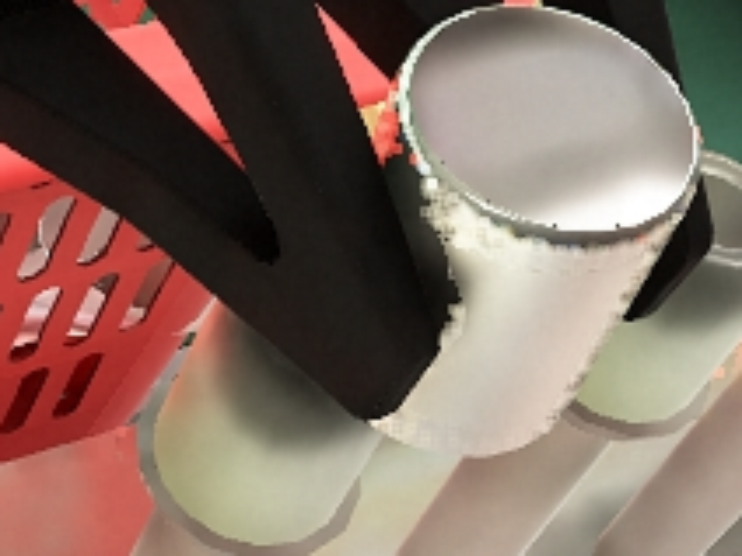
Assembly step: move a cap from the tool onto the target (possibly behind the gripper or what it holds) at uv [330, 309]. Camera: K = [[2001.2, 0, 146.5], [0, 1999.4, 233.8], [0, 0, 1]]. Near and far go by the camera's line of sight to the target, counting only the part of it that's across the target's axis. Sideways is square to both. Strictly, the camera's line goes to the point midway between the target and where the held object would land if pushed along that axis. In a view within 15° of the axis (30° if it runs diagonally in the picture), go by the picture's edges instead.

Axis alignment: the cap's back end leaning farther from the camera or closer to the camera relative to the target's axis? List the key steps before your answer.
If it were straight, the cap would be seen about 43° from end-on
It's seen about 38° from end-on
Its back end leans 43 - 38 = 5° closer to the camera, so its bottom points farther from the camera
Answer: closer
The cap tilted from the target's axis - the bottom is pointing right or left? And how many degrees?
4 deg right
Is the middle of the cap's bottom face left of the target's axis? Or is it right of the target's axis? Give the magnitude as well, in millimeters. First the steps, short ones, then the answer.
Bottom at (444, 337), target at (330, 309)
Gap along the axis ≈ 4.0 mm
Pushed straight on, it lands at (429, 362)
Its miss has a component of 111.8 px right
Scale that way ≈ 10.69 px/mm
Offset = 111.8 / 10.69 = 10.5 mm
Answer: 10.5 mm right
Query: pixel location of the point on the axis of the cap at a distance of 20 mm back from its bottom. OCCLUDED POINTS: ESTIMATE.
(508, 206)
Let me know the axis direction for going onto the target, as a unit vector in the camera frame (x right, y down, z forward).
[-0.24, 0.62, 0.74]
